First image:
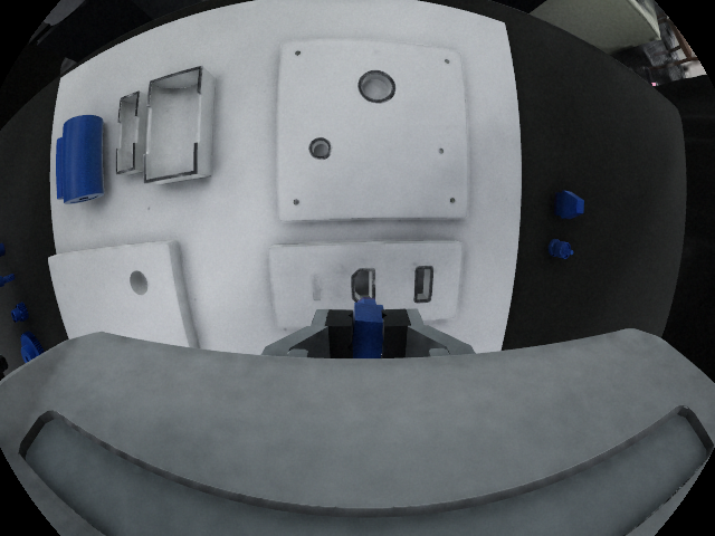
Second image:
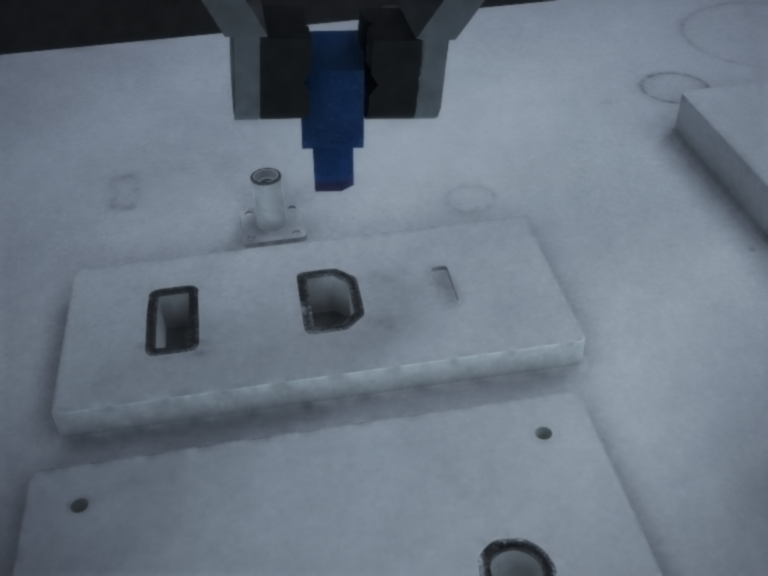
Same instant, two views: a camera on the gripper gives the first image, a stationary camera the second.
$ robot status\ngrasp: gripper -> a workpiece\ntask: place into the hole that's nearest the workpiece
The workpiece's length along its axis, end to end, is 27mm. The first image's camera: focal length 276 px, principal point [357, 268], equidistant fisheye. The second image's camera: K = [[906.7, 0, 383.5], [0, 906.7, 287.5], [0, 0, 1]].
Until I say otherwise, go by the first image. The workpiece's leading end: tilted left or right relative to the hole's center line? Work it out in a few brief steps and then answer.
Leading end at [363, 314]
20 mm back along its center line: [367, 335]
If it were straight, that would be at [369, 333]
The difference has a component of 1.8 px left
At about 2.45 px/mm, that's 1.8 / 2.45 = 0.7 mm
Its tail end leans asin(0.7 / 20) = 2° that way, so its leading end points right
Answer: Right
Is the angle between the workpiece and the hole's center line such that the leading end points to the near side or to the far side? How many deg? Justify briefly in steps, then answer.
Leading end at [363, 314]
20 mm back along its center line: [367, 335]
If it were straight, that would be at [369, 333]
The difference has a component of 1.1 px to the far side
At about 2.11 px/mm, that's 1.1 / 2.11 = 0.5 mm
Its tail end leans asin(0.5 / 20) = 1° that way, so its leading end points to the near side
Answer: Near side, 1 degree
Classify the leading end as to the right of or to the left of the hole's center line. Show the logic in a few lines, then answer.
Leading end at [363, 314], hole at [363, 287]
Gap along the axis ≈ 33.6 mm
Pushed straight in, it lands at [357, 290]
Its miss has a component of 6.8 px left
Scale that way ≈ 1.7 px/mm
Offset = 6.8 / 1.7 = 4.0 mm
Answer: Left
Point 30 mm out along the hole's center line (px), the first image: [370, 306]
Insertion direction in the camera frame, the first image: [-0.09, -0.25, 0.96]
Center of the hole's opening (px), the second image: [330, 299]
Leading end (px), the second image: [334, 171]
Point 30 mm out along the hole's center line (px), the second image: [320, 192]
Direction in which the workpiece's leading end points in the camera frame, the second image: [0.01, 0.80, 0.60]
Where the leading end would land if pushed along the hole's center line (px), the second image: [344, 291]
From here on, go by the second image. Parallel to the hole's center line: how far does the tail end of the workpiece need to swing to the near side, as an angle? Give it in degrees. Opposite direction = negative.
+2
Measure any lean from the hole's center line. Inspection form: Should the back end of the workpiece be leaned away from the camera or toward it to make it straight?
The back end should be leaned 2° toward the camera.
